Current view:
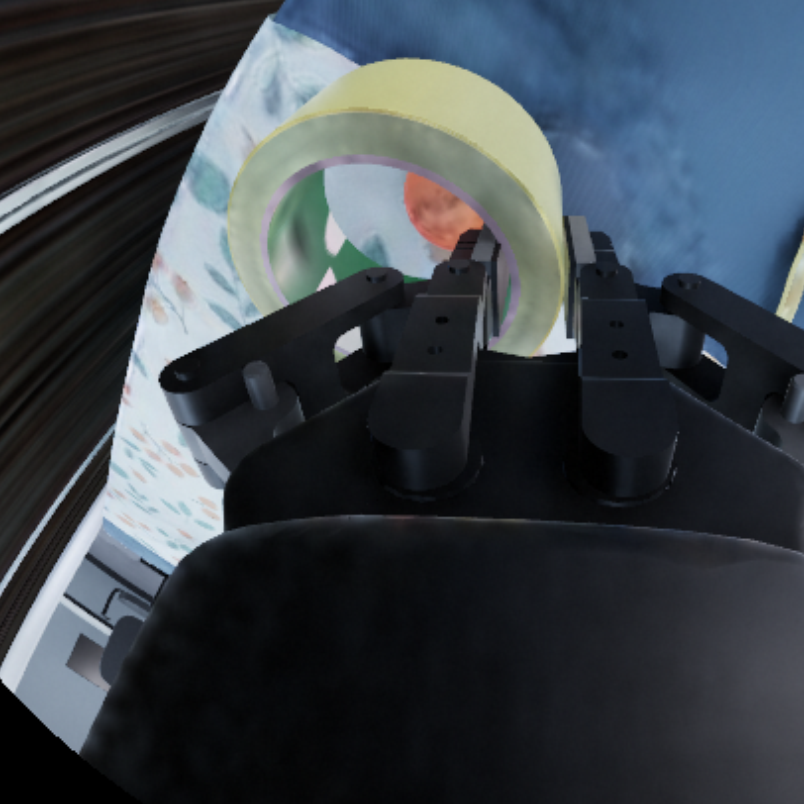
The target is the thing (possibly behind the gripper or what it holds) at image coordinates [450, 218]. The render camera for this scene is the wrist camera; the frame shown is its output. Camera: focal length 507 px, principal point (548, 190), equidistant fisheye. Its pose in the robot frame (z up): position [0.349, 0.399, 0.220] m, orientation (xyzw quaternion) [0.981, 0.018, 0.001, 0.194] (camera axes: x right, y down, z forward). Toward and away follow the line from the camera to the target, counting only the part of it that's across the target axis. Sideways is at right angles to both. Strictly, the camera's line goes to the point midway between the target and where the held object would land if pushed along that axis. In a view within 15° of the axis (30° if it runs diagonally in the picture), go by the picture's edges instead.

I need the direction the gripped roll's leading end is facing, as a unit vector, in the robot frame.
[-0.01, 0.11, -0.99]
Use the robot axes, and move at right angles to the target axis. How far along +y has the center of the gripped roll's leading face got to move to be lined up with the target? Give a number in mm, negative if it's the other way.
-11.4
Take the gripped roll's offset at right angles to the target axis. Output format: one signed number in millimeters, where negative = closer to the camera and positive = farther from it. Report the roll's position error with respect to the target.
-5.5
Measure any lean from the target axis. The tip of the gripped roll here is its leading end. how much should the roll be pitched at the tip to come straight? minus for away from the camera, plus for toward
-6°
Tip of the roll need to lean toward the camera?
No
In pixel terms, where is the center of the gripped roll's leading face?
(418, 198)
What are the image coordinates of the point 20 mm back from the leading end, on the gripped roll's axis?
(404, 228)
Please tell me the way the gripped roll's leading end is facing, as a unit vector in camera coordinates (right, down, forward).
[0.00, -0.48, 0.88]
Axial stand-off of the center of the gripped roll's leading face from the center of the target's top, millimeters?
8.0 mm
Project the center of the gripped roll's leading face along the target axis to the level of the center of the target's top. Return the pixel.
(423, 190)
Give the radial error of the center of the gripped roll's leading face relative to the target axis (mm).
15.2
